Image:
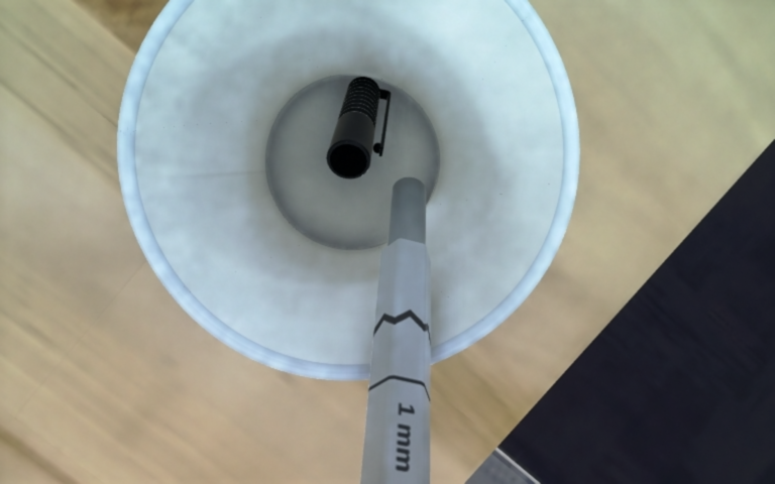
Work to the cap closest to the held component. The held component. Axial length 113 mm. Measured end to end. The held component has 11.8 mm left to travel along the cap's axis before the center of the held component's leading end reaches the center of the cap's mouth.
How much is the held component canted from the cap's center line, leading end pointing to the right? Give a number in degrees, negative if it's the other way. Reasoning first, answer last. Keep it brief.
Leading end at [409, 191]
50 mm back along its center line: [402, 334]
If it were straight, that would be at [400, 331]
The difference has a component of 2.5 px to the right
At about 5.06 px/mm, that's 2.5 / 5.06 = 0.5 mm
Its rear end leans asin(0.5 / 50) = 1° that way, so its leading end points to the left
Answer: -1
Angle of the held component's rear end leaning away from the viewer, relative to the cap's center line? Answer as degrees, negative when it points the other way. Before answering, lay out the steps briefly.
Leading end at [409, 191]
50 mm back along its center line: [402, 334]
If it were straight, that would be at [400, 331]
The difference has a component of 2.7 px away from the viewer
At about 3.51 px/mm, that's 2.7 / 3.51 = 0.8 mm
Its rear end leans asin(0.8 / 50) = 1° that way, so its leading end points toward the viewer
Answer: 1
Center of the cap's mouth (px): [348, 160]
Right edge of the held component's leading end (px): [425, 193]
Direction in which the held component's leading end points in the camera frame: [0.05, -0.63, 0.77]
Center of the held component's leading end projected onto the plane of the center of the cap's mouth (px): [410, 168]
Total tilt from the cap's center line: 1°
